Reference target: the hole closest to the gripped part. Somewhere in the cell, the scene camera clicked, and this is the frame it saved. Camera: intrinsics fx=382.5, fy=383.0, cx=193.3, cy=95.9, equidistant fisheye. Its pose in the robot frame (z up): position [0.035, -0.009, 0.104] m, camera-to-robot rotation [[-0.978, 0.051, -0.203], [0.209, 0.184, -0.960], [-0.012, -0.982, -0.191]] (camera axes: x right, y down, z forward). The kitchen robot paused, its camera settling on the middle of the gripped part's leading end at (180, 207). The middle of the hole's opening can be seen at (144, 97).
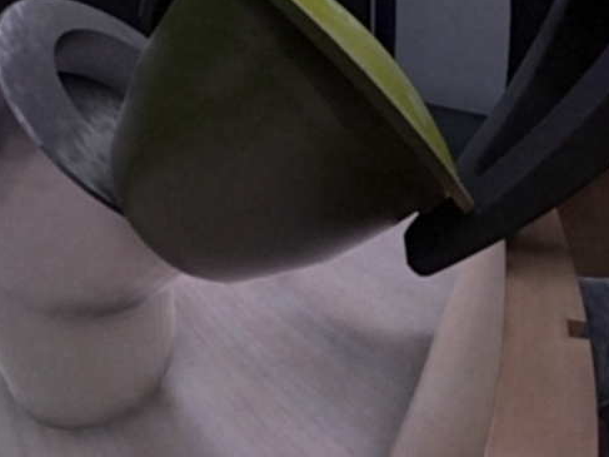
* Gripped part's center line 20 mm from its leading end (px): (267, 128)

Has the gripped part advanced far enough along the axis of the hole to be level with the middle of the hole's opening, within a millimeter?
Yes
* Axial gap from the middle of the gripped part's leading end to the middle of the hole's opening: 0.3 mm
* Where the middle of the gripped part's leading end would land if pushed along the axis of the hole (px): (179, 208)
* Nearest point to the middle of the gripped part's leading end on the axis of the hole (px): (145, 96)

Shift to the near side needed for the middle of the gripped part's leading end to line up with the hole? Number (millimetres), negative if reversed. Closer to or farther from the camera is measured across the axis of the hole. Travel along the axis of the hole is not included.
-22.3

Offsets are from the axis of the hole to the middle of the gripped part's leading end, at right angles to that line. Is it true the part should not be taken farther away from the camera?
No

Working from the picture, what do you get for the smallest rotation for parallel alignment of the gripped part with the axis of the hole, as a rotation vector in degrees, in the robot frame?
[-1, 0, -1]

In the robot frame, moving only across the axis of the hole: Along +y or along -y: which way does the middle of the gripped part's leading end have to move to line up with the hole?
-y

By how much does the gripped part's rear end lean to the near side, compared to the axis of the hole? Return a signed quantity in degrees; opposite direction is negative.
-1

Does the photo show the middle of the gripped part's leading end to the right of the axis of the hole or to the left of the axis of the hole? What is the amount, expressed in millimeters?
Right, 19.2 mm

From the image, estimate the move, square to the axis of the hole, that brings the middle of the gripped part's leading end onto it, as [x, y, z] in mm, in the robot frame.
[2.8, -25.7, 14.0]
